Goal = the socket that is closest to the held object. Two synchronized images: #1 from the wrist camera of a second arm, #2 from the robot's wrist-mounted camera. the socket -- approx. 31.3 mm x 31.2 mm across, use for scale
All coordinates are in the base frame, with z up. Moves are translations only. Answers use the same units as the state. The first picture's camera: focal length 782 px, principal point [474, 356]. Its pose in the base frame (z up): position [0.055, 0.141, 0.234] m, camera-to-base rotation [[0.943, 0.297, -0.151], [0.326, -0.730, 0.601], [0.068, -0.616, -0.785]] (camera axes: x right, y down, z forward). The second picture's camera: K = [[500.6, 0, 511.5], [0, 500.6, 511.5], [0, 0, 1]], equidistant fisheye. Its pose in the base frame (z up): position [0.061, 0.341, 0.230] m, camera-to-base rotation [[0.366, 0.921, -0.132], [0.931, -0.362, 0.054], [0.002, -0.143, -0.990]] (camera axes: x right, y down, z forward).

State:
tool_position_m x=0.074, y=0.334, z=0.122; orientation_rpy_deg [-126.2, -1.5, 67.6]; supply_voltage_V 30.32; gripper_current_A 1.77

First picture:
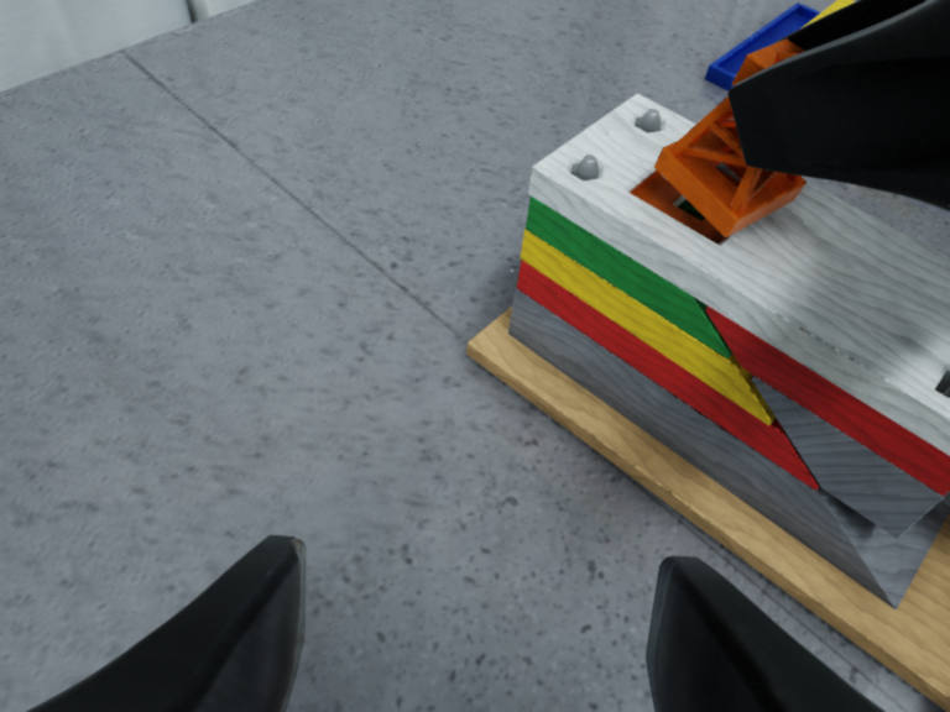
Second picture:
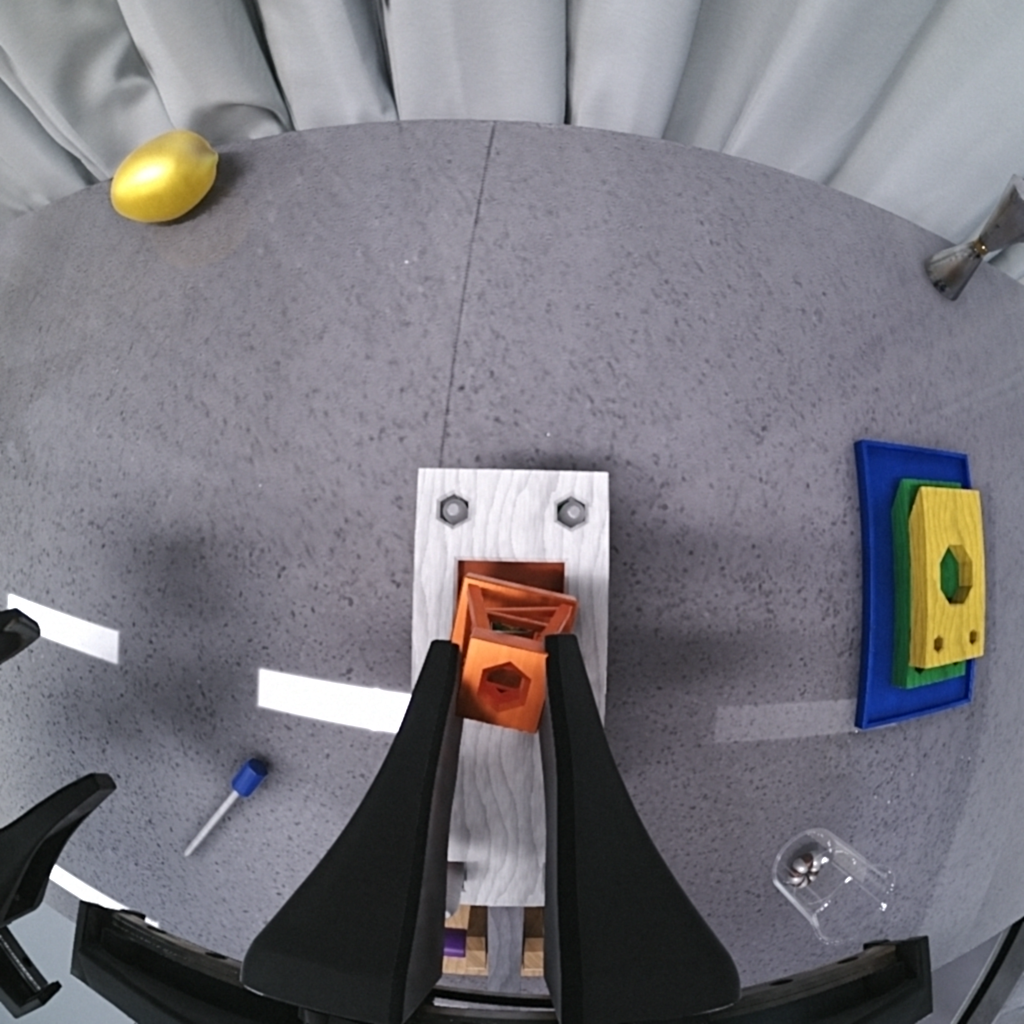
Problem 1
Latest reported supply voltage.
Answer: 30.32 V
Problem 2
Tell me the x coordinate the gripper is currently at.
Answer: 0.074 m
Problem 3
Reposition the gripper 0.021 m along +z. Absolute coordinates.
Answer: x=0.074, y=0.334, z=0.143
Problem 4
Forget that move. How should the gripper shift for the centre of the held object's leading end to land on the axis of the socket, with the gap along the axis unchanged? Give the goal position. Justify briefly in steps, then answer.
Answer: Now at x=0.074, y=0.334, z=0.122
Move by x=-0.005, y=0.002, z=0.000
x: 0.074 - 0.005 = 0.069
y: 0.334 + 0.002 = 0.336
z: 0.122 + 0.000 = 0.122
Answer: x=0.069, y=0.336, z=0.122
